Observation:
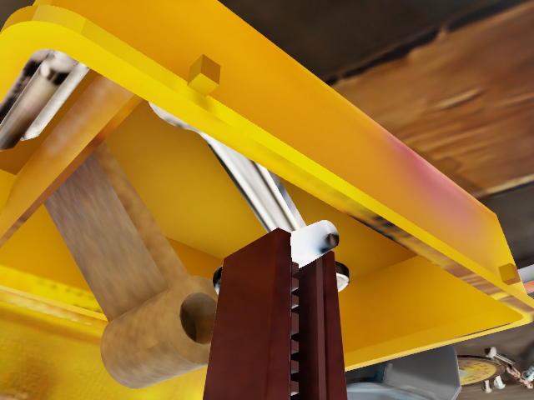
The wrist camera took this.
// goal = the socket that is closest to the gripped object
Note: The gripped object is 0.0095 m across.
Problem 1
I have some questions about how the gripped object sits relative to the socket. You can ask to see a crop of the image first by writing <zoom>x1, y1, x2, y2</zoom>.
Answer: <zoom>110, 210, 300, 400</zoom>
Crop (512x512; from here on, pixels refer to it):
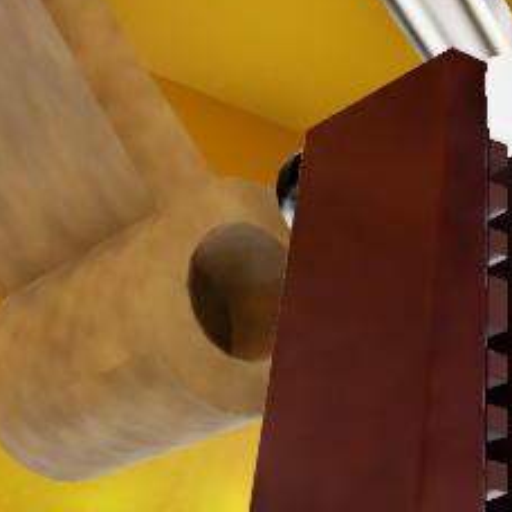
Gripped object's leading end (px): (316, 196)
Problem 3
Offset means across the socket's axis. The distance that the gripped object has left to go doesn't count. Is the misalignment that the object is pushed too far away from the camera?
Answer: Yes
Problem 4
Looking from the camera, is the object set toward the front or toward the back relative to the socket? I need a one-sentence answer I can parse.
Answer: It is set toward the back.
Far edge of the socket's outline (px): (296, 265)
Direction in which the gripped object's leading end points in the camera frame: [-0.63, 0.39, 0.67]
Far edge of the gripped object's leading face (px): (349, 181)
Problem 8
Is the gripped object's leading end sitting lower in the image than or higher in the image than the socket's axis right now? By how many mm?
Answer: Higher, 5.5 mm
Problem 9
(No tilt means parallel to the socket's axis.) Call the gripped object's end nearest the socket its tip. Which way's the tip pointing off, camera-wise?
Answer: Away from the camera.
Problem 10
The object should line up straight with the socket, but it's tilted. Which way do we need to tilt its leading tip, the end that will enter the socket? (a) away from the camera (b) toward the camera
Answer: b
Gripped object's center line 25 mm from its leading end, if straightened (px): (488, 108)
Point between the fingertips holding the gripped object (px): (451, 131)
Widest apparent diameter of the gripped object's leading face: 97 px
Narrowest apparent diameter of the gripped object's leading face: 74 px
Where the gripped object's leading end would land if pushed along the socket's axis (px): (247, 231)
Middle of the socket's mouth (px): (247, 290)
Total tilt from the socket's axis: 4°
